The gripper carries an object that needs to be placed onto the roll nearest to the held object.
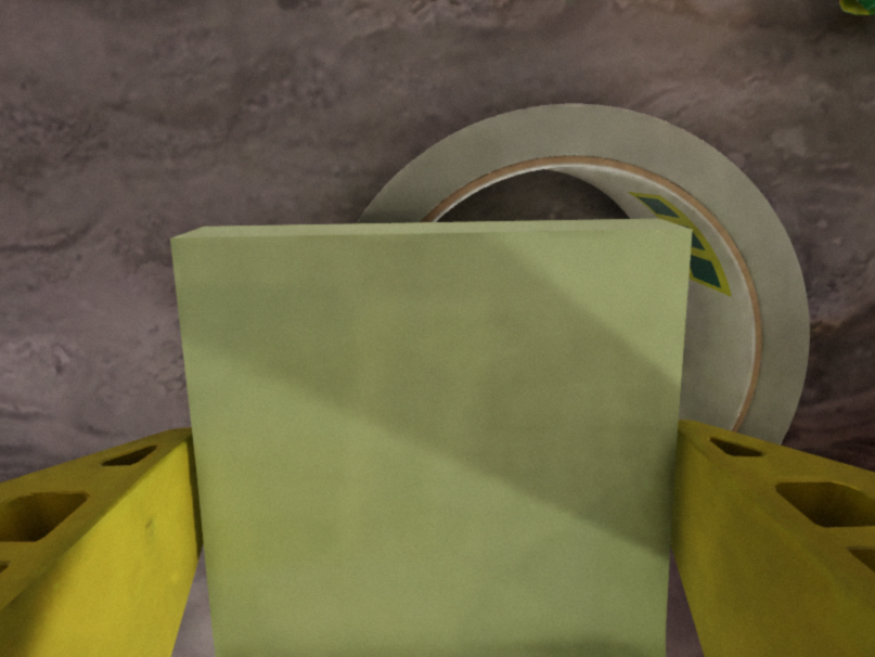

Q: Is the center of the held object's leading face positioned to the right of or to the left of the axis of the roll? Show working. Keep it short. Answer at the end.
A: Leading end at [435, 429], roll at [565, 355]
Gap along the axis ≈ 12.9 mm
Pushed straight on, it lands at [434, 398]
Its miss has a component of 137.8 px to the left
Scale that way ≈ 4.94 px/mm
Offset = 137.8 / 4.94 = 27.9 mm
=> left

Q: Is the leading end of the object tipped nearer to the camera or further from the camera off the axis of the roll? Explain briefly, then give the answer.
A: Leading end at [435, 429]
10 mm back along its center line: [434, 463]
If it were straight, that would be at [435, 460]
The difference has a component of 2.7 px further from the camera
At about 5.87 px/mm, that's 2.7 / 5.87 = 0.5 mm
Its rear end leans asin(0.5 / 10) = 3° that way, so its leading end points nearer to the camera
=> nearer

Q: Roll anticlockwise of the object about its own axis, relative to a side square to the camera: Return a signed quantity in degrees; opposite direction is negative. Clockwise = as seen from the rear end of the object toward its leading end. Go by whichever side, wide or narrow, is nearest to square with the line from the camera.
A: +1

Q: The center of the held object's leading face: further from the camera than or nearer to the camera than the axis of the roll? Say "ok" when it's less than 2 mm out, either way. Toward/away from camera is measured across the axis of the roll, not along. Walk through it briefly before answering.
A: Leading end at [435, 429], roll at [565, 355]
Gap along the axis ≈ 12.9 mm
Pushed straight on, it lands at [434, 398]
Its miss has a component of 1.1 px further from the camera
Scale that way ≈ 4.72 px/mm
Offset = 1.1 / 4.72 = 0.2 mm
=> ok

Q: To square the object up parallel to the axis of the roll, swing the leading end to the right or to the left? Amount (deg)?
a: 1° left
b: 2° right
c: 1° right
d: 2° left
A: d

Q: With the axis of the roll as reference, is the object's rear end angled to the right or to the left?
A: left

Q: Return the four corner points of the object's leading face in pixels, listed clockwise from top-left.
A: [202, 226], [661, 218], [636, 605], [241, 610]

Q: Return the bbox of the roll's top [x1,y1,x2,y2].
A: [320, 103, 812, 577]

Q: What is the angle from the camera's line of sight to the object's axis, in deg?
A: 31°

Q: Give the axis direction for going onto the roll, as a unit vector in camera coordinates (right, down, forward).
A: [-0.01, -0.13, 0.99]

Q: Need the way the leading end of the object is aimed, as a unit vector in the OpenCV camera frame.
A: [0.00, -0.19, 0.98]
